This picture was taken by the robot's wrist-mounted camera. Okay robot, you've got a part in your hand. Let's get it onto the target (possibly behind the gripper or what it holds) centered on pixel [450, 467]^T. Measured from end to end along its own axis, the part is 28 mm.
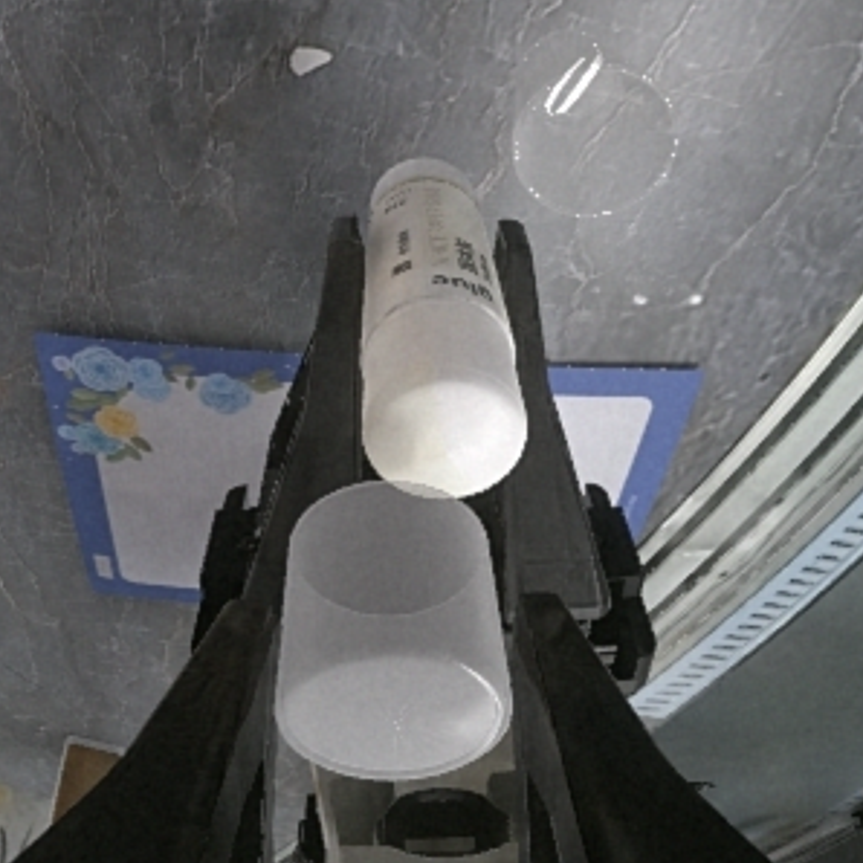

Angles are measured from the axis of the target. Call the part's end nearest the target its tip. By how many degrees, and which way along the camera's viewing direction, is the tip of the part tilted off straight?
10° away from the camera
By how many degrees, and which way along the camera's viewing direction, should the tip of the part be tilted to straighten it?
10° toward the camera
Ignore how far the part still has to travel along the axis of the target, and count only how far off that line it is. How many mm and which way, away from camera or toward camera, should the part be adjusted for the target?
1.3 mm toward the camera.
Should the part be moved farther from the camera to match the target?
No
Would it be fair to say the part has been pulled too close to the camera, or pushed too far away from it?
pushed
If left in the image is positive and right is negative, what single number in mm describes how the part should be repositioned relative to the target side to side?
-8.6 mm
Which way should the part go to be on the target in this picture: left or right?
right
